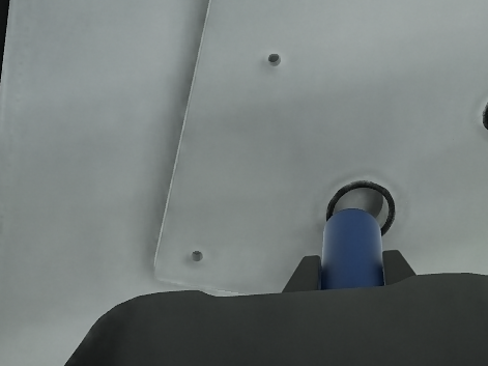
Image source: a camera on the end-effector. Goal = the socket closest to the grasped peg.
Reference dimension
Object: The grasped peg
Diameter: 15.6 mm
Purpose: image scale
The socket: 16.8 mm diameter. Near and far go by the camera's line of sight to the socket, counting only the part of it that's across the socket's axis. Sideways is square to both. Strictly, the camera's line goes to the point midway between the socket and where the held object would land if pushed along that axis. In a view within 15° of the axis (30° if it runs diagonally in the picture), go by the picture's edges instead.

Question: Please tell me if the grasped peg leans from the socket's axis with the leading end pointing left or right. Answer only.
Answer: right
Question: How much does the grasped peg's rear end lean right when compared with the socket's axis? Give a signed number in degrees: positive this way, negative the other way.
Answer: -10
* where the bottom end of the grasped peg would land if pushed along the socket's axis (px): (342, 210)
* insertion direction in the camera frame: [-0.15, -0.40, 0.90]
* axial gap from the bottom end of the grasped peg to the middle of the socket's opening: 14 mm
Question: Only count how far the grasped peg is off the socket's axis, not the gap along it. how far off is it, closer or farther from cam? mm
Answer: closer, 4 mm
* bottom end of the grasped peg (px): (352, 233)
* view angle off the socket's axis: 29°
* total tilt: 11°
